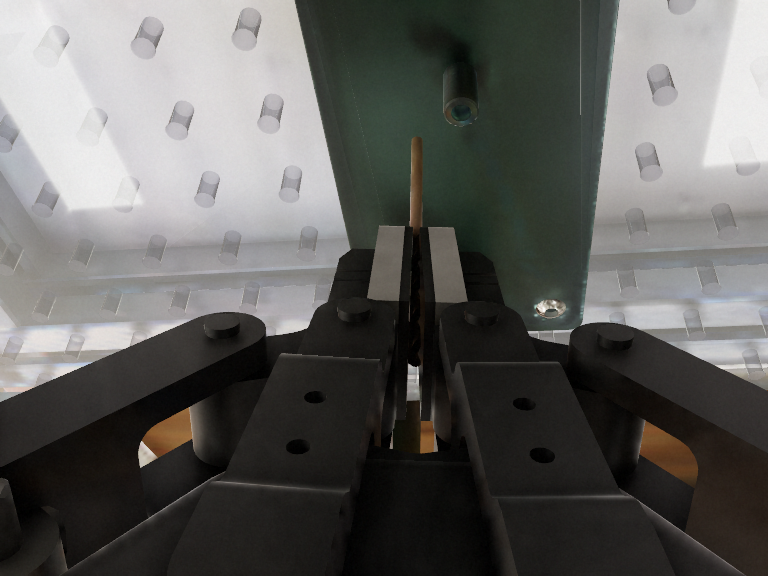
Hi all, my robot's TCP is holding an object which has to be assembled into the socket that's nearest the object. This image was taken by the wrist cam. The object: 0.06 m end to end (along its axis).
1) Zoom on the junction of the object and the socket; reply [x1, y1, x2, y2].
[330, 100, 490, 260]
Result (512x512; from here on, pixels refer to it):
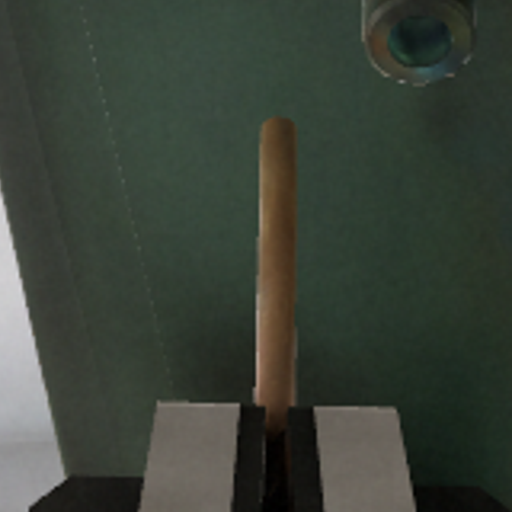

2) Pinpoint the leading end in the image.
(279, 128)

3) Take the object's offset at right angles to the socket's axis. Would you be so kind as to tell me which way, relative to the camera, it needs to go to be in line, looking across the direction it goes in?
Toward the camera

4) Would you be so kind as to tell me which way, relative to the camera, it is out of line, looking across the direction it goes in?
Away from the camera

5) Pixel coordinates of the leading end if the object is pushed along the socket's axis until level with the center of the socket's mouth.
(280, 60)

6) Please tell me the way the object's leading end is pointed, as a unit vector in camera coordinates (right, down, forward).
[0.04, -0.77, 0.64]

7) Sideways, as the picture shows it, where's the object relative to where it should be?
Too far left

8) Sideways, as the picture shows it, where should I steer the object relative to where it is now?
Further right

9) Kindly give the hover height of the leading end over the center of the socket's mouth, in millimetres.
8 mm

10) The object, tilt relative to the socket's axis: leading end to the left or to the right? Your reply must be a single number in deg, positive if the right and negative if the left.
0

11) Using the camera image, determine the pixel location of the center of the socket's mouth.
(420, 42)

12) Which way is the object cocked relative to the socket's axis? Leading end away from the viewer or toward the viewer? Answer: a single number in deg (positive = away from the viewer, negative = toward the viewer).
-1

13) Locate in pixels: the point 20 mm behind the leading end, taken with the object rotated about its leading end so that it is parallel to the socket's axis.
(274, 328)
